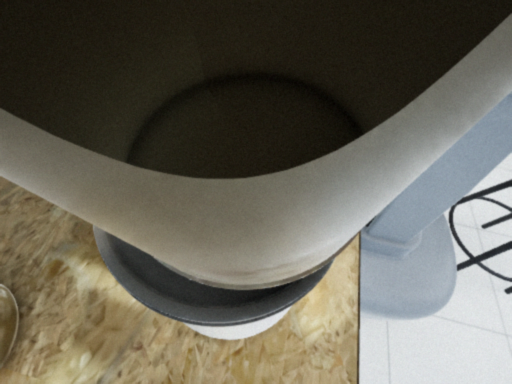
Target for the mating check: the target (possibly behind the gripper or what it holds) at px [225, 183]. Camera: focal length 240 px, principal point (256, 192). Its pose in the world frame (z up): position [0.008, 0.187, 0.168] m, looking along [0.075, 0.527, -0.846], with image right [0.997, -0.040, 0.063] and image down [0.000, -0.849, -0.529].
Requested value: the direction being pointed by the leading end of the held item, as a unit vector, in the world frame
[0.10, 0.08, -0.99]

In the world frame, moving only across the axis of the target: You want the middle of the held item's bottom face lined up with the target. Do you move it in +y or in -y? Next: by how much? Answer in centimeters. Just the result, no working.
-y, 0.16 cm

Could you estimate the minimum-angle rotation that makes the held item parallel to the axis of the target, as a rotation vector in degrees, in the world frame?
[-4, 6, 0]

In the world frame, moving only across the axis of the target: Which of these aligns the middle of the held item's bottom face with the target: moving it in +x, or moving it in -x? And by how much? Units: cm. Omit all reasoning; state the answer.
-x, 0.98 cm

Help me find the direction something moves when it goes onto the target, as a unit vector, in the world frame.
[0.00, 0.00, -1.00]

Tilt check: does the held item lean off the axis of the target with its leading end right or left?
right

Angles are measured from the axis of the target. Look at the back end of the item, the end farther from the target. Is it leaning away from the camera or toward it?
Toward it

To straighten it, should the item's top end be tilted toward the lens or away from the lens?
Away from the lens, 4 degrees.
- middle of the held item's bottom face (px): (247, 157)
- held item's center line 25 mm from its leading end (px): (241, 114)
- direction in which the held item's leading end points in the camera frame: [0.04, 0.46, 0.89]
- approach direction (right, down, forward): [-0.06, 0.53, 0.85]
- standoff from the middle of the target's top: 1.79 cm
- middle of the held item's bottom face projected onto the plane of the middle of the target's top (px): (245, 181)
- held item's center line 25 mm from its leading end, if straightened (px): (249, 110)
